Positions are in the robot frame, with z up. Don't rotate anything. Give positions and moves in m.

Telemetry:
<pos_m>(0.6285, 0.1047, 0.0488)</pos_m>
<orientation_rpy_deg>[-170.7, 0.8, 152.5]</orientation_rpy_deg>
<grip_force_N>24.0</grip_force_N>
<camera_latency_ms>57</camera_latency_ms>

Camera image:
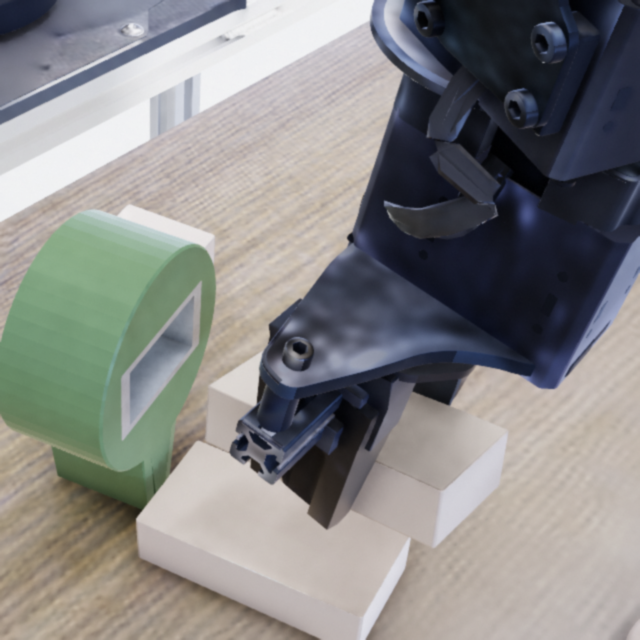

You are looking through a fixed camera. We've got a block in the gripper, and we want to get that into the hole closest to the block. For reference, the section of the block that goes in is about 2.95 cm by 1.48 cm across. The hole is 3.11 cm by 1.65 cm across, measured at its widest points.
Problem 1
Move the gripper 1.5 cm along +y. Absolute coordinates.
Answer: (0.6285, 0.1197, 0.0488)
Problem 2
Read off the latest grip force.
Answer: 24.0 N
